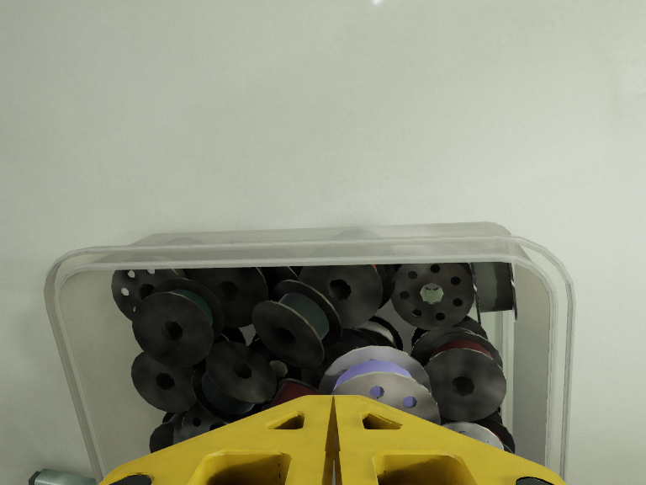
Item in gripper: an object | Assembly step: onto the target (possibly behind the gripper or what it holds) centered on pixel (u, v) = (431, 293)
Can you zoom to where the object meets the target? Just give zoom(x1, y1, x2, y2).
zoom(230, 165, 550, 485)
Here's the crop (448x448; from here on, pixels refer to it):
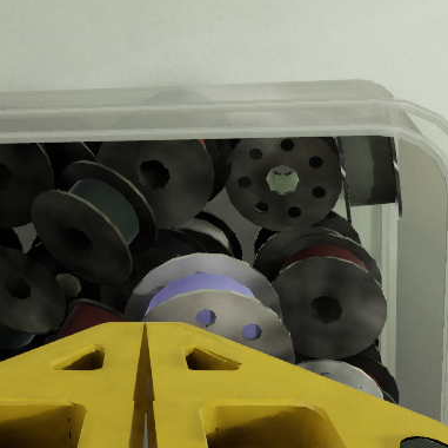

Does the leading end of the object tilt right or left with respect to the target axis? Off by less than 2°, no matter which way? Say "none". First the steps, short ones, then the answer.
Leading end at (202, 322)
10 mm back along its center line: (210, 371)
If it were straight, that would be at (194, 371)
The difference has a component of 16.0 px right
At about 8.35 px/mm, that's 16.0 / 8.35 = 1.9 mm
Its rear end leans asin(1.9 / 10) = 11° that way, so its leading end points left
Answer: left

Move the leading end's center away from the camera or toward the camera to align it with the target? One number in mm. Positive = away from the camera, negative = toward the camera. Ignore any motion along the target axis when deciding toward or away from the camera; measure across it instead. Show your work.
Leading end at (202, 322), target at (282, 179)
Gap along the axis ≈ 43.6 mm
Pushed straight on, it lands at (227, 180)
Its miss has a component of 7.1 px away from the camera
Scale that way ≈ 5.01 px/mm
Offset = 7.1 / 5.01 = 1.4 mm
Answer: -1.4

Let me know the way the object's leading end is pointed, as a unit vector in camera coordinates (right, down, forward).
[-0.01, -0.35, 0.94]

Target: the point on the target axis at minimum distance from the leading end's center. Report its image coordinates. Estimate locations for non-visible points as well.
(278, 323)
